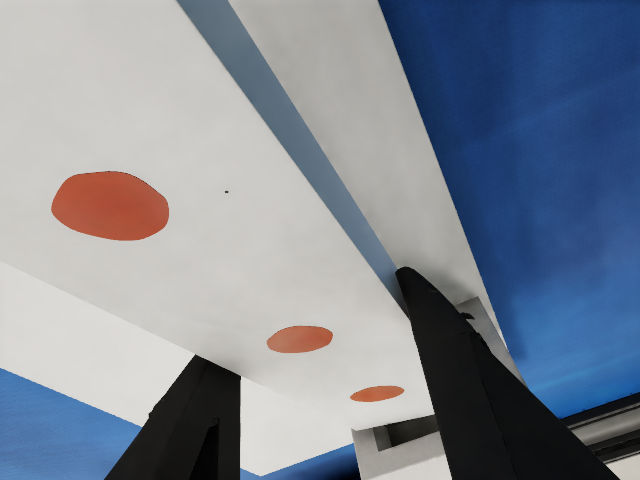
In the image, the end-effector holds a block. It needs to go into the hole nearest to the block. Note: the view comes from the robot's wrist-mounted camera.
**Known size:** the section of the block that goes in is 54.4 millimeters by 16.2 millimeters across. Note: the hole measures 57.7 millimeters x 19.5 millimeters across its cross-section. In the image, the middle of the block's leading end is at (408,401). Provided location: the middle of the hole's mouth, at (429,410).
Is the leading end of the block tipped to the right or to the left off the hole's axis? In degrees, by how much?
0.7° left
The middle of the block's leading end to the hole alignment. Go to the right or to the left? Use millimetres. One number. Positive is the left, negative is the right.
-7.5
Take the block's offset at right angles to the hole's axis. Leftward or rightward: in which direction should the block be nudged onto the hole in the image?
Rightward
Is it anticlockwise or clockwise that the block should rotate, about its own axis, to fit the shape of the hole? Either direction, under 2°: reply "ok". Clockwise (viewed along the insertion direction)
Anticlockwise
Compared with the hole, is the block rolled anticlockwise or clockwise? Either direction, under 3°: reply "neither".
Clockwise
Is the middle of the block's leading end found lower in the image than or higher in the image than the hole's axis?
Higher
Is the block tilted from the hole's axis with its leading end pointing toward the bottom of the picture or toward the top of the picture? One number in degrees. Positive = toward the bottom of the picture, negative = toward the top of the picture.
-7.4
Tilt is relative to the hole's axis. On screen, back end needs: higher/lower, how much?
Higher, 7.4°
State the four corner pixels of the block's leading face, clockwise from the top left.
(351,396), (461,370), (472,406), (356,431)
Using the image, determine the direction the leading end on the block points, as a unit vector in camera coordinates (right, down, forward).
[0.43, 0.51, 0.75]
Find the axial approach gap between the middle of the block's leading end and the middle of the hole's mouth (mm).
7.3
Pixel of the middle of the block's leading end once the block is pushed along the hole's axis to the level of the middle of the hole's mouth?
(413,406)
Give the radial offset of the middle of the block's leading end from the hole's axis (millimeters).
8.2
